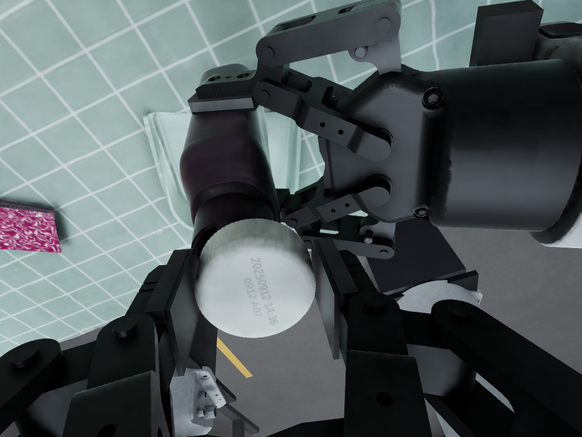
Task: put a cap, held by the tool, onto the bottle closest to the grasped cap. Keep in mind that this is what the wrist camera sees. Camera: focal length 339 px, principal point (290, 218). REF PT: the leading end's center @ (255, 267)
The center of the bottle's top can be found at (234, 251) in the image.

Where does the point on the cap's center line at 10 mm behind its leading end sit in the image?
(256, 283)

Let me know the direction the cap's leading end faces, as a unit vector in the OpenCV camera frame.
[-0.11, -0.44, 0.89]

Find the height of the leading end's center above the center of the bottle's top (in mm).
13

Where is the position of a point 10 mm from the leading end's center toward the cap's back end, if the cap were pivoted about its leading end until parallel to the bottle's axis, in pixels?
(256, 288)

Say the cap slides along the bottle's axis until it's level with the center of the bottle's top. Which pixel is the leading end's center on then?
(254, 244)

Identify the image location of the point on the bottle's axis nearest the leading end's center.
(234, 275)

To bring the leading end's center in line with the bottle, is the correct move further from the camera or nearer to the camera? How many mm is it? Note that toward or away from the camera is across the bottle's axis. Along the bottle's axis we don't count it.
4 mm further

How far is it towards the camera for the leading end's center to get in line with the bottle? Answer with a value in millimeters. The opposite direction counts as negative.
-4

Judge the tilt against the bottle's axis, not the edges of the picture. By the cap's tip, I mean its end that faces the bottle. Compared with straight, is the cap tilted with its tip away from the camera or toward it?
It's tilted with its tip away from the camera.

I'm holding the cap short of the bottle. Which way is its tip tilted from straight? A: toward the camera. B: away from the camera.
B

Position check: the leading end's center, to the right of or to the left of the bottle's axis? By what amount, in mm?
8 mm right

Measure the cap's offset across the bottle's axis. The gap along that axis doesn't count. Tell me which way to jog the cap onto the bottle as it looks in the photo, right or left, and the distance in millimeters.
Left, 8 millimeters
